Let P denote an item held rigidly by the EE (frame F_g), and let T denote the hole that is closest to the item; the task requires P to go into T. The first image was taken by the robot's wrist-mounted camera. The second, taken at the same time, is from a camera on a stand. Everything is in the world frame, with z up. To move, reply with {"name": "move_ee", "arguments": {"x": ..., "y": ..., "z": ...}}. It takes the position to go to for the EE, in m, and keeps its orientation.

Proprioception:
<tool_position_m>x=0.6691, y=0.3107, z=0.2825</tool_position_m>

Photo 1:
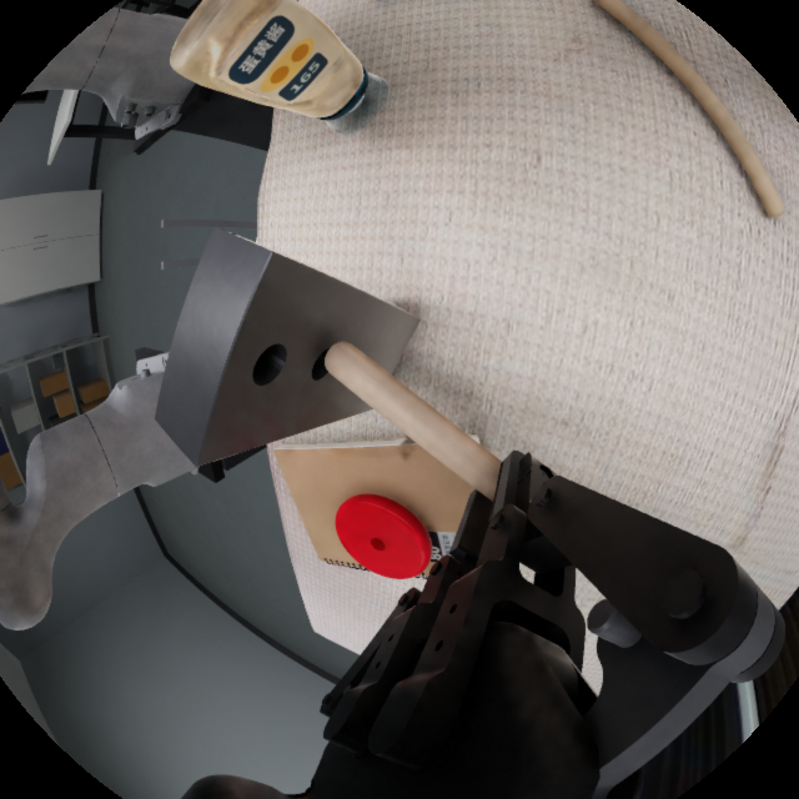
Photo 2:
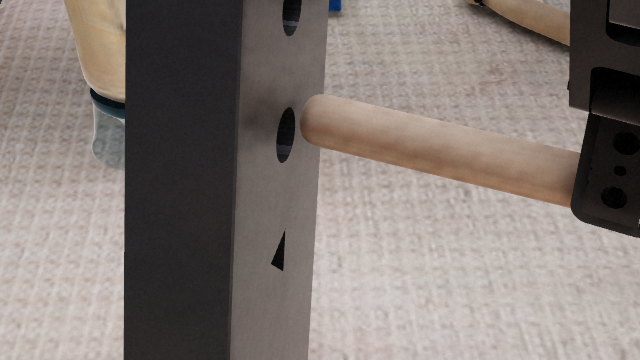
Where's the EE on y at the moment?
0.3107 m
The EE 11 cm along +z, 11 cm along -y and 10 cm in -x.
{"name": "move_ee", "arguments": {"x": 0.5691, "y": 0.2007, "z": 0.3925}}
